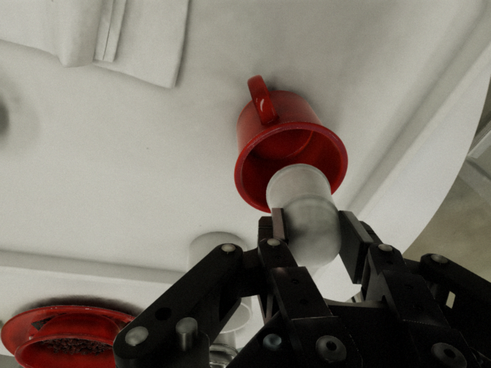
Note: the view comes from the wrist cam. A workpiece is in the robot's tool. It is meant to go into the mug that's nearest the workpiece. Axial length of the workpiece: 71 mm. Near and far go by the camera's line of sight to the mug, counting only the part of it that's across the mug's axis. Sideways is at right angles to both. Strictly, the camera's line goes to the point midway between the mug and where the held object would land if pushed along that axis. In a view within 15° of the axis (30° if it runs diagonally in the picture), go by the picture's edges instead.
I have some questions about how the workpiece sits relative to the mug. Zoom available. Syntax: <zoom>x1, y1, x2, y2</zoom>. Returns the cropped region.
<zoom>200, 40, 470, 310</zoom>
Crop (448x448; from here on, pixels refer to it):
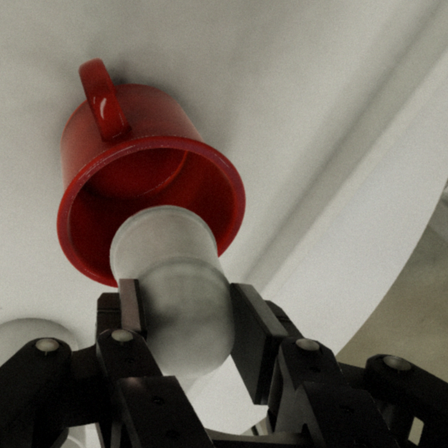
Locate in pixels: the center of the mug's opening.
[152, 224]
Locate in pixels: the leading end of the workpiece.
[162, 255]
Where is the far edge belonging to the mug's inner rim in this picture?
[171, 281]
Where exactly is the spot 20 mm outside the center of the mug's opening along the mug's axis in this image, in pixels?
[161, 250]
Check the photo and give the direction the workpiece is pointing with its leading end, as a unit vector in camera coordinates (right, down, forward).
[0.04, -0.34, 0.94]
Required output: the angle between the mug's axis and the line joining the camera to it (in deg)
39°
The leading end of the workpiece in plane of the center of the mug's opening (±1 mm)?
No
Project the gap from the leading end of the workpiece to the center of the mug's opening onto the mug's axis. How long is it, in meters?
0.0287 m
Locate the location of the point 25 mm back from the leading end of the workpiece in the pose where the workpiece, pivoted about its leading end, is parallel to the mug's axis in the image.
[176, 296]
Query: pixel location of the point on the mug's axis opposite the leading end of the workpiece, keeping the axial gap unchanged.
[165, 263]
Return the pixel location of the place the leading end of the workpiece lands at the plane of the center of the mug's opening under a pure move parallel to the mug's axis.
[149, 216]
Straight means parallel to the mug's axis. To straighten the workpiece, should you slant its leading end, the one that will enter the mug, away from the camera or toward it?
toward
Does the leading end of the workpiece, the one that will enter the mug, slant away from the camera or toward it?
away
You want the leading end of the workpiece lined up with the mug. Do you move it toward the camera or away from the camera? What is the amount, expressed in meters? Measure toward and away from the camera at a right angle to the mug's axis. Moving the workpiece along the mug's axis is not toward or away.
Away, 0.0050 m
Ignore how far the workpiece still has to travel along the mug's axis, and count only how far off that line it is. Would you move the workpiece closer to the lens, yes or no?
No
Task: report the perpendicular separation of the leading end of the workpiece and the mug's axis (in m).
0.0050 m
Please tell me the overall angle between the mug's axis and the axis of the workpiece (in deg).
20°
